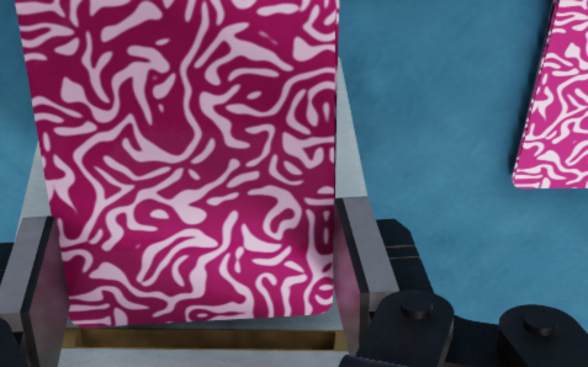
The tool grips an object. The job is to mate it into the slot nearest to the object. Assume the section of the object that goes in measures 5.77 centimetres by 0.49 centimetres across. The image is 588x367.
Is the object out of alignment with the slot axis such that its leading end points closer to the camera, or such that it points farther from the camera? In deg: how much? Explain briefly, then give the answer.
If it were straight, the object would be seen about 44° from end-on
It's seen about 55° from end-on
Its rear end leans 55 - 44 = 11° farther from the camera, so its leading end points closer to the camera
Final answer: 11° closer
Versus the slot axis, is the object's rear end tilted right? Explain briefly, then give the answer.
Leading end at (202, 317)
50 mm back along its center line: (187, 104)
If it were straight, that would be at (204, 128)
The difference has a component of 18.1 px left
At about 5.34 px/mm, that's 18.1 / 5.34 = 3.4 mm
Its rear end leans asin(3.4 / 50) = 4° that way, so its leading end points right
Final answer: No
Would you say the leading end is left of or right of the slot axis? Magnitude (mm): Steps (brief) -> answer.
Leading end at (202, 317), slot at (205, 339)
Gap along the axis ≈ 7.1 mm
Pushed straight in, it lands at (202, 338)
Its miss has a component of 3.3 px left
Scale that way ≈ 4.46 px/mm
Offset = 3.3 / 4.46 = 0.7 mm
Final answer: 0.7 mm left
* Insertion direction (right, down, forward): [0.00, 0.74, 0.67]
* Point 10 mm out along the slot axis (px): (206, 308)
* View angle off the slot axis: 42°
